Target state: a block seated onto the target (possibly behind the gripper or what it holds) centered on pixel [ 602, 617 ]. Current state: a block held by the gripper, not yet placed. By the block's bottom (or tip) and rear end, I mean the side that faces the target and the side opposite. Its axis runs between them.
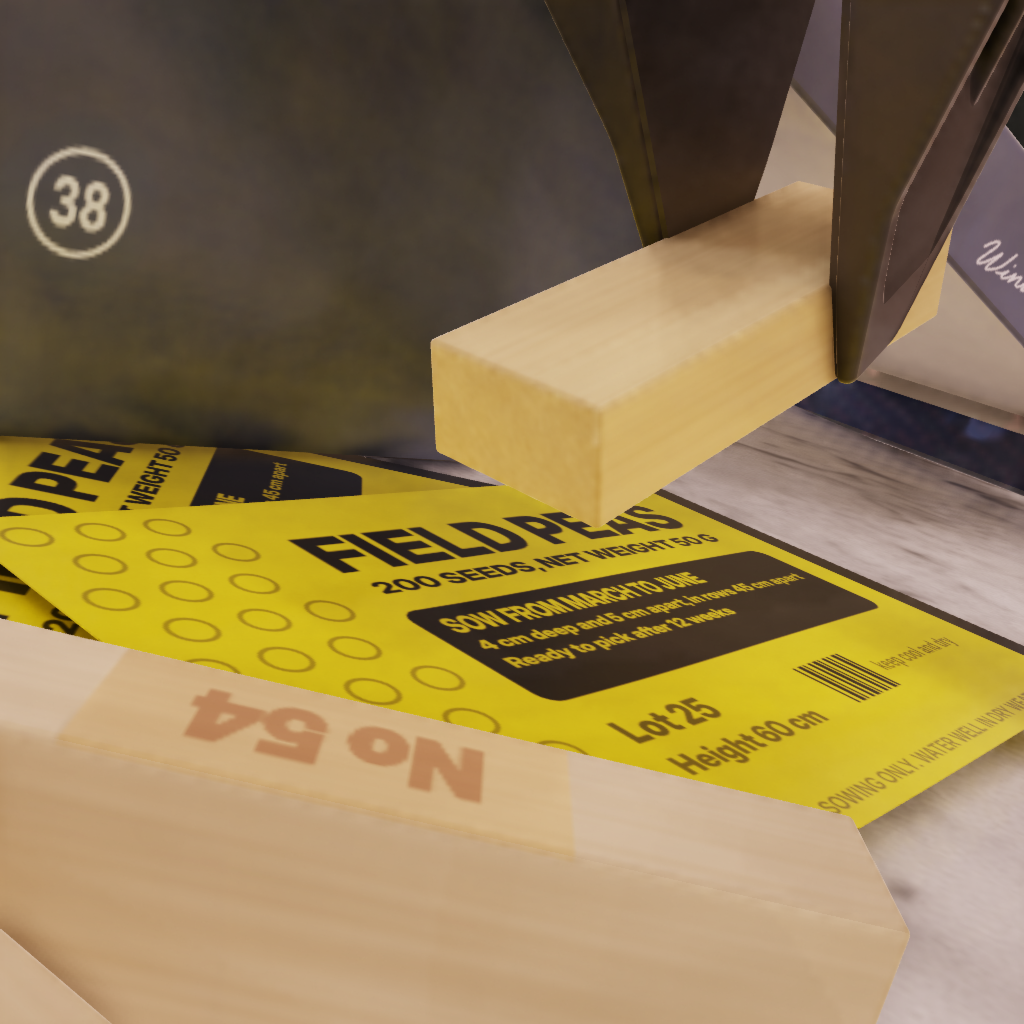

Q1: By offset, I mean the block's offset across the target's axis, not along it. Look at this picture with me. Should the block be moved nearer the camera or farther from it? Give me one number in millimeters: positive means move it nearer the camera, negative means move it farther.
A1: -9.8 mm
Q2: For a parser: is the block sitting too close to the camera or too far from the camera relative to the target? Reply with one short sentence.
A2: It is too close to the camera.
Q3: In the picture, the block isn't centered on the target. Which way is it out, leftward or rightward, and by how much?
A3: Rightward, 4.9 mm
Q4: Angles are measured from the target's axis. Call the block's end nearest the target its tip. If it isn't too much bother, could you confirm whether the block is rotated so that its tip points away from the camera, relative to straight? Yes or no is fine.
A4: Yes
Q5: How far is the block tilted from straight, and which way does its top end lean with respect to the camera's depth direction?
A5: 20 degrees, top end toward the camera
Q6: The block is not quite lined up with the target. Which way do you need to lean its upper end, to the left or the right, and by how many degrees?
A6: To the right, 11°
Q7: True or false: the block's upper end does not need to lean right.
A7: false
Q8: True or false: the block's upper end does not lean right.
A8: true
